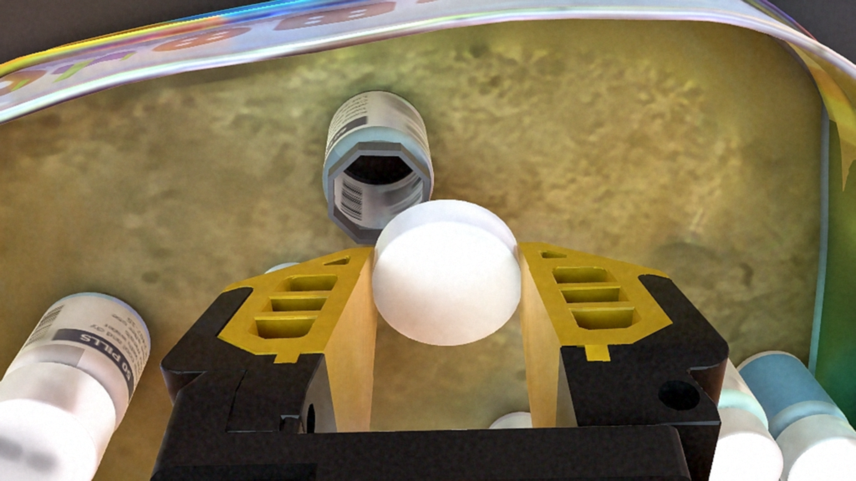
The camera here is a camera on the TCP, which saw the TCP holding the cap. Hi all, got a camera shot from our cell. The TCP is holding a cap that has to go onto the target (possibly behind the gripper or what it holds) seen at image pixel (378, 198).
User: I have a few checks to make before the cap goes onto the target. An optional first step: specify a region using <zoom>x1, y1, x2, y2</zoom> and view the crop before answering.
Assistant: <zoom>180, 40, 550, 410</zoom>
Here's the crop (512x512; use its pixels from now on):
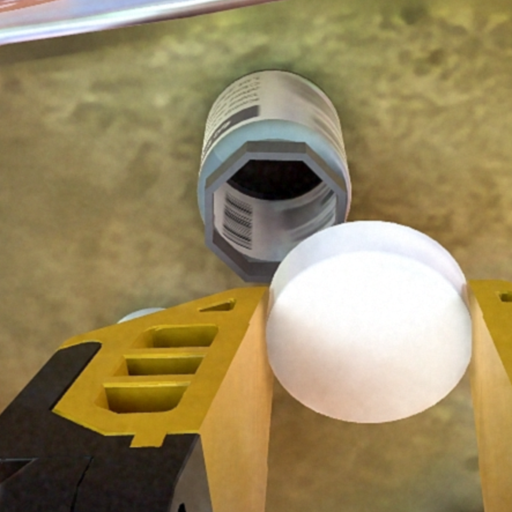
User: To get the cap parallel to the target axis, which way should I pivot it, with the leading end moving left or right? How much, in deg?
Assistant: Left, 5°
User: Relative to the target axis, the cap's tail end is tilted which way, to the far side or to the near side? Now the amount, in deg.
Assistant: Far side, 8°
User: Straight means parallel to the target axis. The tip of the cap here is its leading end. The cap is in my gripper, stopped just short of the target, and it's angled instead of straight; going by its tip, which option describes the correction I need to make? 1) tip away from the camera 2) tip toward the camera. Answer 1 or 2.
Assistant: 1
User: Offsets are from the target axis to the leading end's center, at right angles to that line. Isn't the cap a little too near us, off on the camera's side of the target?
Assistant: No
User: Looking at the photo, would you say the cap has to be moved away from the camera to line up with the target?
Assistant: No
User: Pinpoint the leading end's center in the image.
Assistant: (368, 305)
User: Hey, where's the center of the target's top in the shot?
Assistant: (275, 219)
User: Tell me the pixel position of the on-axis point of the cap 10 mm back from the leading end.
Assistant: (369, 341)
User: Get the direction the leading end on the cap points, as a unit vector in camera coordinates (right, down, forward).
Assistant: [0.01, -0.55, 0.84]
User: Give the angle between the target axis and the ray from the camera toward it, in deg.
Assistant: 22°
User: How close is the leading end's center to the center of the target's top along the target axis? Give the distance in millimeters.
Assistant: 30.0 mm
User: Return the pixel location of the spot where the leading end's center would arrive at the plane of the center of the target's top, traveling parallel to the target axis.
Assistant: (356, 235)
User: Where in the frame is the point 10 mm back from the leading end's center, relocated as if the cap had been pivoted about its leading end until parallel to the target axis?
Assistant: (373, 333)
